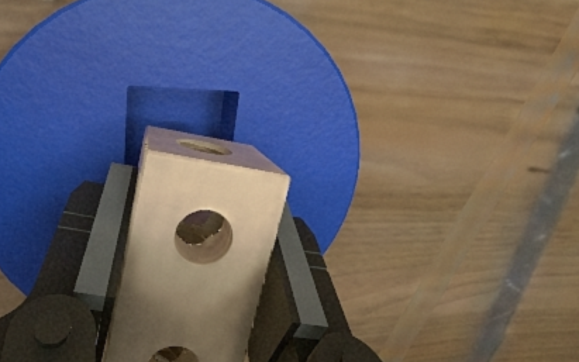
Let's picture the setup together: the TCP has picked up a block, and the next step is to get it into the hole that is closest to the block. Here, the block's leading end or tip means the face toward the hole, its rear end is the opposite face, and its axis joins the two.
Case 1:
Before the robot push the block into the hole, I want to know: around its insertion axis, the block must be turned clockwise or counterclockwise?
Counterclockwise
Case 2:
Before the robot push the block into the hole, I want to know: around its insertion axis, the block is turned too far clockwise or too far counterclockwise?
Too far clockwise
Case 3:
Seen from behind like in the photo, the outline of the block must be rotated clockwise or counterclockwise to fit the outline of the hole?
counterclockwise
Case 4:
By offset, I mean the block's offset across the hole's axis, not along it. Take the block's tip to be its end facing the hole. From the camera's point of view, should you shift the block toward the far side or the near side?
The near side
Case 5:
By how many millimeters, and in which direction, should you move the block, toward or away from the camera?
7.2 mm toward the camera
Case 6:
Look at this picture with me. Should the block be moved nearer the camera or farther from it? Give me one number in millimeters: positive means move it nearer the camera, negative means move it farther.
+7.2 mm
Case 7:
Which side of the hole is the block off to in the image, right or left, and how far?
Left, 2.8 mm
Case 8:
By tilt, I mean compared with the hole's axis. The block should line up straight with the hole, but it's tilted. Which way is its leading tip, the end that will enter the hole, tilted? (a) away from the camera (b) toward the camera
a
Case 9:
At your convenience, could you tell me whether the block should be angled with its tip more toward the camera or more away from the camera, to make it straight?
Toward
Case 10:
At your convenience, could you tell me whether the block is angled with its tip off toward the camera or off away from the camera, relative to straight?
Away
